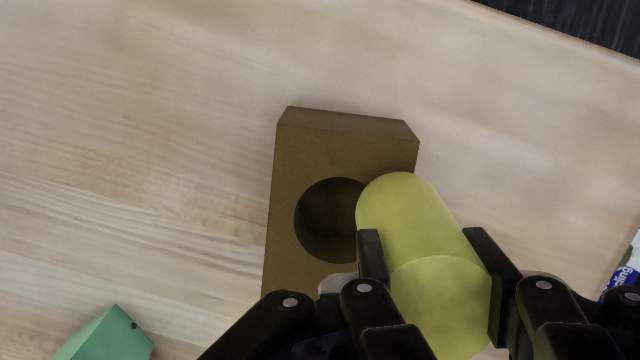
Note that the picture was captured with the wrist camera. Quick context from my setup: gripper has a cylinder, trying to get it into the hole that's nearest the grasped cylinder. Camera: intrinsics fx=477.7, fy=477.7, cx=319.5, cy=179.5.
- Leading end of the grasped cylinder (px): (398, 213)
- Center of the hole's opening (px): (339, 221)
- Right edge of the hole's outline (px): (385, 213)
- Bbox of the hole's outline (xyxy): [293, 176, 385, 264]
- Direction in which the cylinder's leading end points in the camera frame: [0.02, -0.31, 0.95]
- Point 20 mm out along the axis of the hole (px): (339, 240)
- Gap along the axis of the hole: 3.3 mm
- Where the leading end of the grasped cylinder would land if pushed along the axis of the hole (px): (397, 210)
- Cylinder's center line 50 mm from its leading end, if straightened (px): (417, 267)
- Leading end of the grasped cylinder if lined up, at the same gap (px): (339, 224)

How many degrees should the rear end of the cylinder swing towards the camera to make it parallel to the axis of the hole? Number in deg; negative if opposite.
1

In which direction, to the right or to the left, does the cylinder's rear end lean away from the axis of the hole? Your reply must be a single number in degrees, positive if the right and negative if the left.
0

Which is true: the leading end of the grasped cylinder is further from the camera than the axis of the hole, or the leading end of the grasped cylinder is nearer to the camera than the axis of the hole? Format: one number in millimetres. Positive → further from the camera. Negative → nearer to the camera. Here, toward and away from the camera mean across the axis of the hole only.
-0.3
